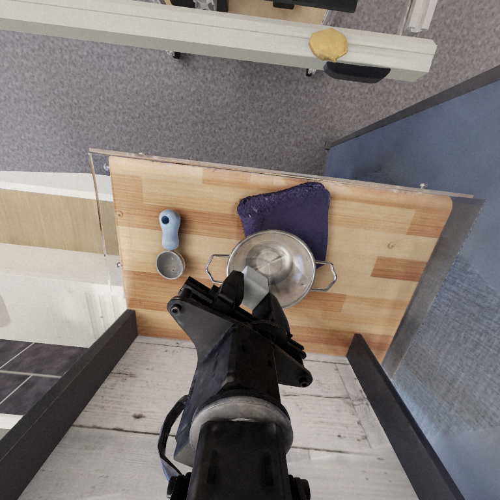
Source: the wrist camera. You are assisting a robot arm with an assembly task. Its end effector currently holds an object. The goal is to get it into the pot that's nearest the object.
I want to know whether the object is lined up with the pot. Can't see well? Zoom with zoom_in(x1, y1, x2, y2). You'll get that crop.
zoom_in(150, 160, 350, 360)
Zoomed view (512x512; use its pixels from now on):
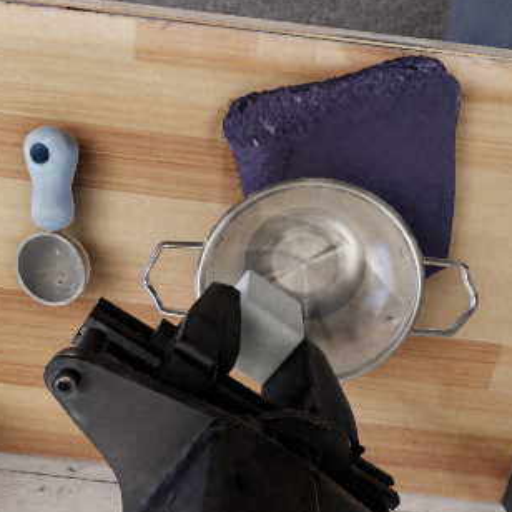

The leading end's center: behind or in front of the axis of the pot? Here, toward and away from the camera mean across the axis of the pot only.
in front

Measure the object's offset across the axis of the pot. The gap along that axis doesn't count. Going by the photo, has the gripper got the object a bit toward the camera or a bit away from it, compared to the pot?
A bit toward the camera, 7.0 mm.

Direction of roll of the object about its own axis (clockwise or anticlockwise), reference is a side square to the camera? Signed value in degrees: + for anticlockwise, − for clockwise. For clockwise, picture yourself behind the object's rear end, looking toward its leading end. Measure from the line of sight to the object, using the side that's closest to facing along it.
-34

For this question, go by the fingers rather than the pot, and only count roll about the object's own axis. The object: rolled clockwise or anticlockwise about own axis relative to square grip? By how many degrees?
1° clockwise

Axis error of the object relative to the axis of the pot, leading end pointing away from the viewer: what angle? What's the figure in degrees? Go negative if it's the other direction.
+1

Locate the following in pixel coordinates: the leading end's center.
(256, 308)

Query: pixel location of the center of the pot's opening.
(309, 292)

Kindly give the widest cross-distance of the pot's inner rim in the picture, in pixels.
212

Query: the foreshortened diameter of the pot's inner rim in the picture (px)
192

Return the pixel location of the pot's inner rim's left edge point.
(203, 299)

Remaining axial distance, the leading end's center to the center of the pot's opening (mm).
24.4 mm

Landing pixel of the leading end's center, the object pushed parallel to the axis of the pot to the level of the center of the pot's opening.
(257, 280)

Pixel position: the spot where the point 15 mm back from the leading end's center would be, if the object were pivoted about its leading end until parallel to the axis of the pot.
(255, 329)

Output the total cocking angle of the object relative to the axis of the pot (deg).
1
